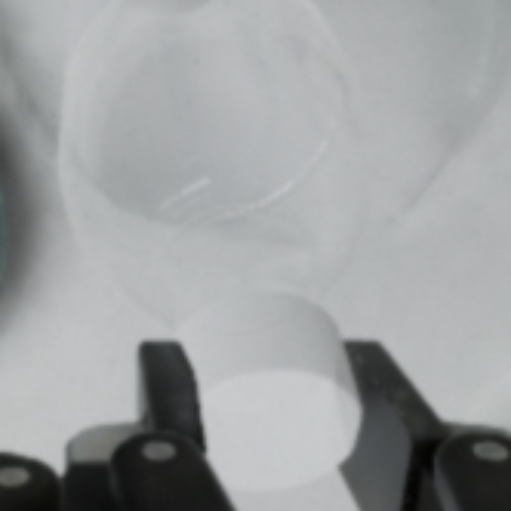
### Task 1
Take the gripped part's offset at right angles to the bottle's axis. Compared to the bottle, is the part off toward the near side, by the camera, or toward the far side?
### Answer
Toward the far side, 1.7 mm.
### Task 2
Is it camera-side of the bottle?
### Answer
No.
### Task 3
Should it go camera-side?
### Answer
Yes.
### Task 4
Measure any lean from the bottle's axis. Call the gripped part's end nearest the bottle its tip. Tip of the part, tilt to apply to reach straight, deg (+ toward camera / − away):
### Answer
-8°
